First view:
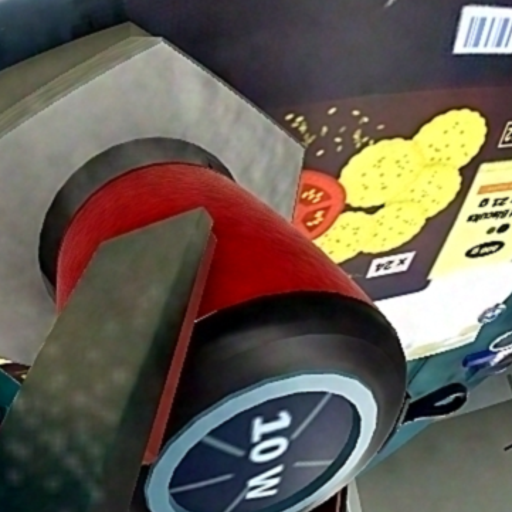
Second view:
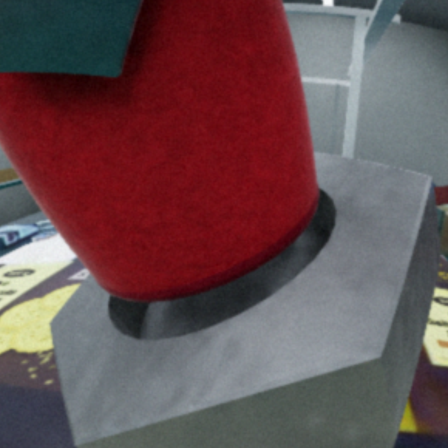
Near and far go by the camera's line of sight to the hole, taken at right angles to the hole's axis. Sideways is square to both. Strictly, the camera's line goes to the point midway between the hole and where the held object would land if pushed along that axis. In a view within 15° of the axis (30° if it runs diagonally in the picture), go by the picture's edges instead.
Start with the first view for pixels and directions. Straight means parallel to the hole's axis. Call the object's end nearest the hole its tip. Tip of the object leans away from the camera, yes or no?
Yes

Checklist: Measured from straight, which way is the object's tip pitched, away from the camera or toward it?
The tip is pitched 5° away from the camera.

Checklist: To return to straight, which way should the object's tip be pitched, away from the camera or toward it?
The tip should be pitched 5° toward the camera.

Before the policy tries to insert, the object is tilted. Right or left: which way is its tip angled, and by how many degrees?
Right, 6 degrees

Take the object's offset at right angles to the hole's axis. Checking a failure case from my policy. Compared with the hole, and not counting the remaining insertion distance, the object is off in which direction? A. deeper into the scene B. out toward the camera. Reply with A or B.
A

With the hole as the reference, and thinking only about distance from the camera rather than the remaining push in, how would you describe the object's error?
Further from the camera than the target

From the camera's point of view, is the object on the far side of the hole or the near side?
The far side
